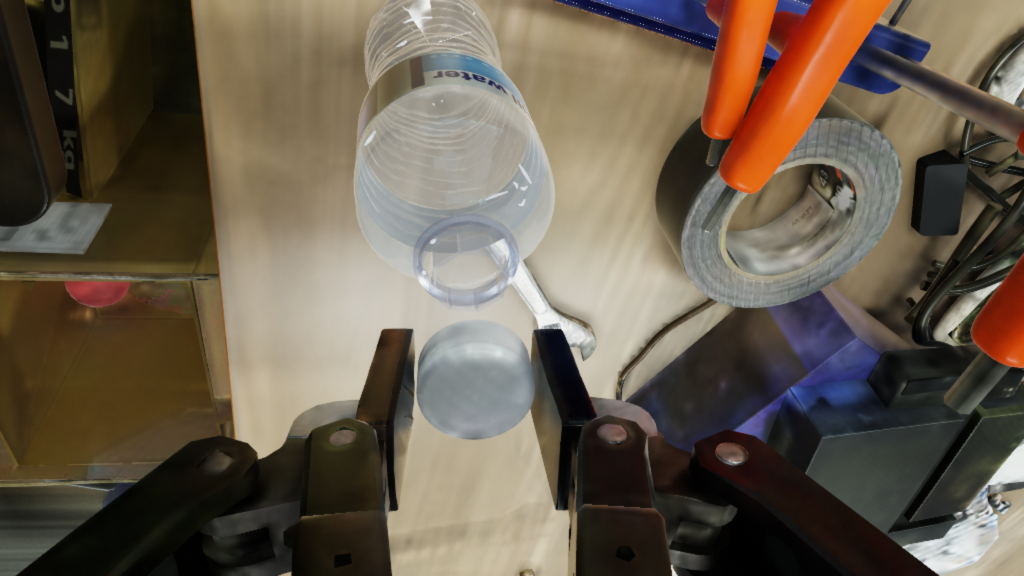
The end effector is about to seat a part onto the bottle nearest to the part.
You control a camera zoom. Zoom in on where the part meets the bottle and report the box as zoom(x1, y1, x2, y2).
zoom(350, 190, 590, 430)
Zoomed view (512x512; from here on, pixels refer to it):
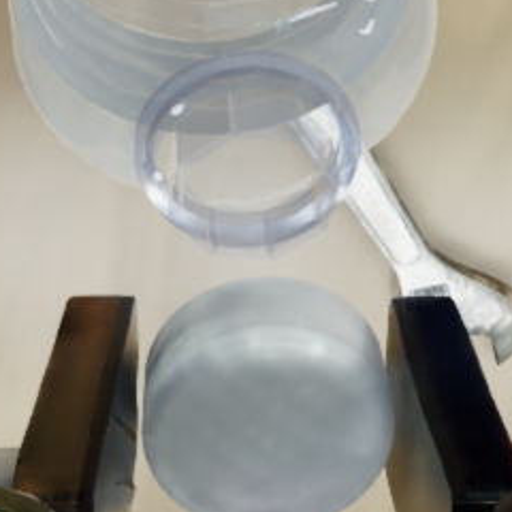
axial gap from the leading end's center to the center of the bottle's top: 28.8 mm
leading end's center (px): [265, 379]
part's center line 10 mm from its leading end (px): [267, 438]
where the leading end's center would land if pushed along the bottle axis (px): [244, 212]
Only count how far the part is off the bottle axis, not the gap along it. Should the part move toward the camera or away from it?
toward
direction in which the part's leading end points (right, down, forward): [-0.07, -0.50, 0.86]
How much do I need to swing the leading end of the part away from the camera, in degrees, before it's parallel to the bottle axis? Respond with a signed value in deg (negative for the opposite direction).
-9
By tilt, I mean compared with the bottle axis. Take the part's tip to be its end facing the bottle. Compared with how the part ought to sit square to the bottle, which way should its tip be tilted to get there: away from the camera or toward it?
Toward it
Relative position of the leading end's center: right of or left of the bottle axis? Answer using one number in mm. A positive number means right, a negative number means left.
-1.4
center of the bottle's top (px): [254, 197]
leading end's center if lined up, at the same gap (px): [276, 363]
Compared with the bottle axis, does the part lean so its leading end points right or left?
right
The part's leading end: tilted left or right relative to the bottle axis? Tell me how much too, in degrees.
right, 3 degrees
